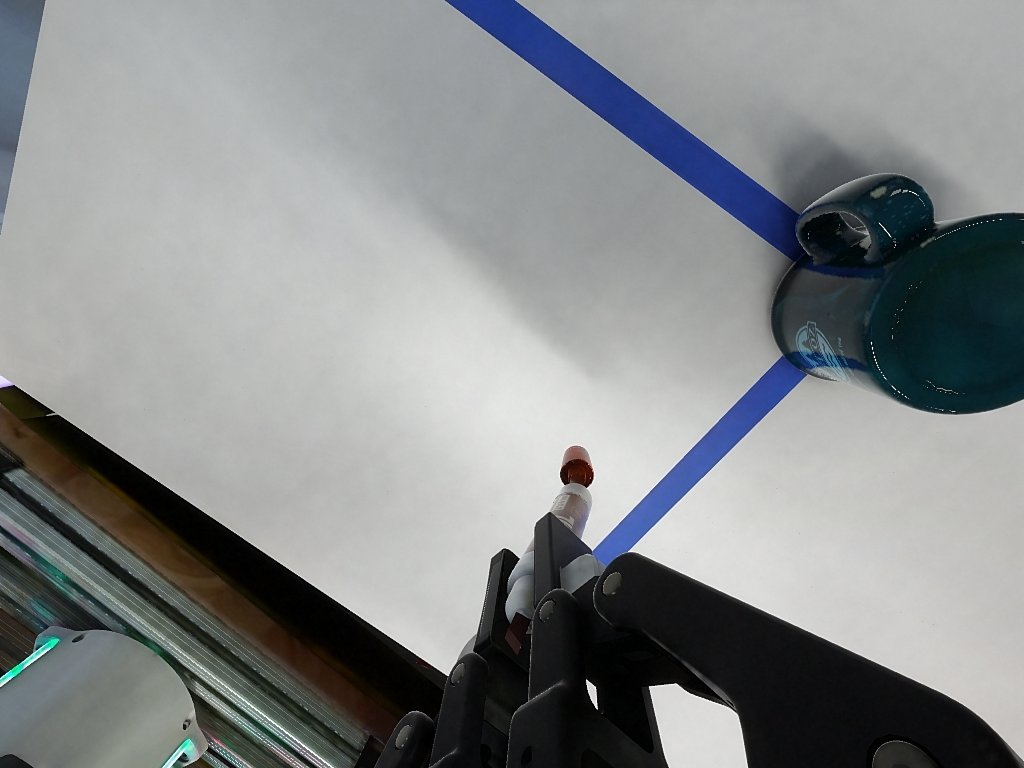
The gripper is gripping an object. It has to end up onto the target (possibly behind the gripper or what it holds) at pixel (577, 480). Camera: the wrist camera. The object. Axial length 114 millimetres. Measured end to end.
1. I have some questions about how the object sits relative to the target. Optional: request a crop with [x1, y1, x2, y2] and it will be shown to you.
[520, 450, 630, 560]
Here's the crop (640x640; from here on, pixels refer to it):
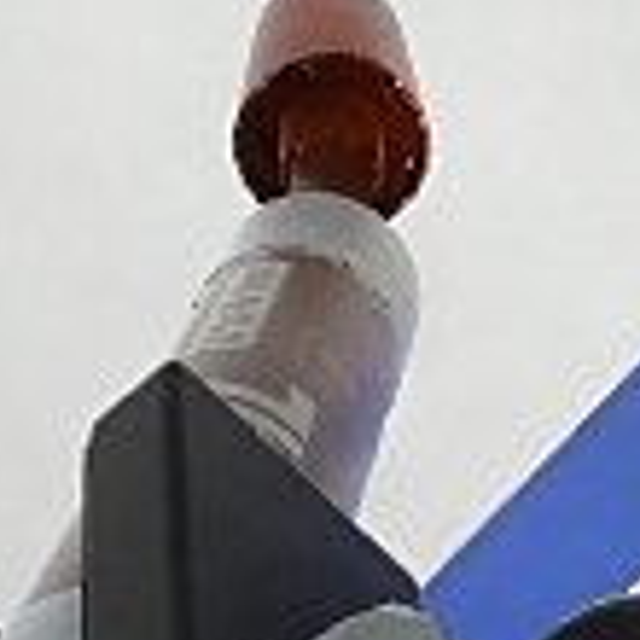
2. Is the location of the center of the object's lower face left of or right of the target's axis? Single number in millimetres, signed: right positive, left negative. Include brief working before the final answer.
Leading end at [320, 289], target at [331, 176]
Gap along the axis ≈ 5.1 mm
Pushed straight on, it lands at [320, 259]
Its miss has a component of 12.9 px left
Scale that way ≈ 11.18 px/mm
Offset = 12.9 / 11.18 = 1.2 mm
So: -1.2
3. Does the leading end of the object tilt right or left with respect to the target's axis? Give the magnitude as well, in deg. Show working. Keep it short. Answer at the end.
Leading end at [320, 289]
30 mm back along its center line: [267, 410]
If it were straight, that would be at [322, 501]
The difference has a component of 53.8 px left
At about 13.22 px/mm, that's 53.8 / 13.22 = 4.1 mm
Its rear end leans asin(4.1 / 30) = 8° that way, so its leading end points right
So: Right, 8°
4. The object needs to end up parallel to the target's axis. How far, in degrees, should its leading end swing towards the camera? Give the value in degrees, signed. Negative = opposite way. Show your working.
Leading end at [320, 289]
30 mm back along its center line: [267, 410]
If it were straight, that would be at [322, 501]
The difference has a component of 79.6 px closer to the camera
At about 11.41 px/mm, that's 79.6 / 11.41 = 7.0 mm
Its rear end leans asin(7.0 / 30) = 13° that way, so its leading end points farther from the camera
So: +13
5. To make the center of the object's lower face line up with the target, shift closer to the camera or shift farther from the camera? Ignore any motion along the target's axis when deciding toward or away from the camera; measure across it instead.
Closer
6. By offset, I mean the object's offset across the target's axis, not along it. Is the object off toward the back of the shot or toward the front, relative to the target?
Toward the back
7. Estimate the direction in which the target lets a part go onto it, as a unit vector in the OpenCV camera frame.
[0.15, -0.26, 0.95]
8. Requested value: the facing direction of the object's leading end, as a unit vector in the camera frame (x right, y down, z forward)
[0.29, -0.03, 0.96]
